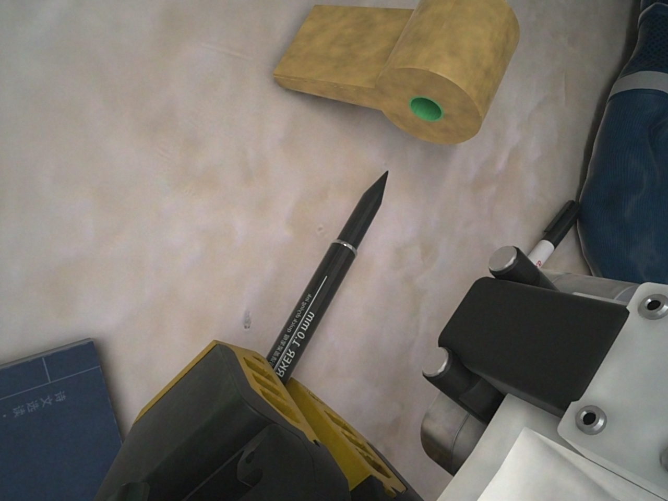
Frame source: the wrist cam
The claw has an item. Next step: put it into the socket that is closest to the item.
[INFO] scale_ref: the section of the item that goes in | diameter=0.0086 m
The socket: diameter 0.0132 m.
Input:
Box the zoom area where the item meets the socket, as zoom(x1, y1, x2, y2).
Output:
zoom(270, 50, 490, 270)
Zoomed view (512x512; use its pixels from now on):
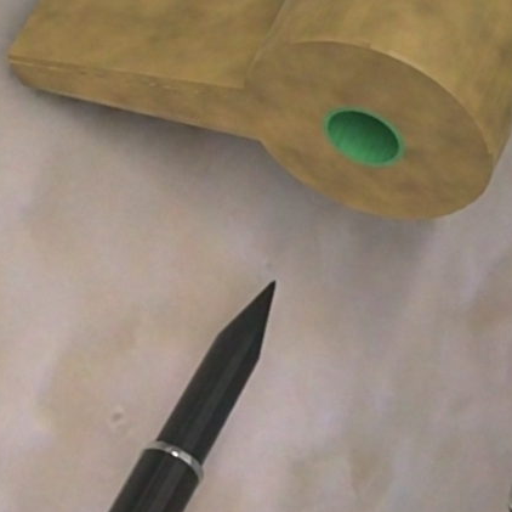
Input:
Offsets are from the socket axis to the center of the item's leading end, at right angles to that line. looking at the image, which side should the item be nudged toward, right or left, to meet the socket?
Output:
right
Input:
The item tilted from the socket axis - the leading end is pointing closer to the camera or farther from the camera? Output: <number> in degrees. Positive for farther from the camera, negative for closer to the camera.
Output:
+9
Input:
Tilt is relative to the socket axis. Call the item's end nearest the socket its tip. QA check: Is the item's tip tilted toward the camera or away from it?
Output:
The tip is tilted 9° away from the camera.
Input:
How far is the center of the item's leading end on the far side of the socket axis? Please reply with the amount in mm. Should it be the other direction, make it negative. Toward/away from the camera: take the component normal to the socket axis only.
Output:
+7.7
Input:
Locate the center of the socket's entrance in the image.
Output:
[362, 137]
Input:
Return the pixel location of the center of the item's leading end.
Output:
[275, 280]
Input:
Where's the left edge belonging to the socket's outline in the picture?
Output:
[328, 120]
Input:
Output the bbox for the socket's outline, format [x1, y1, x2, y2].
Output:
[327, 110, 399, 162]
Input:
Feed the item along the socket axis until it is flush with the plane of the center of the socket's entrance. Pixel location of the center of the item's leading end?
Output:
[338, 153]
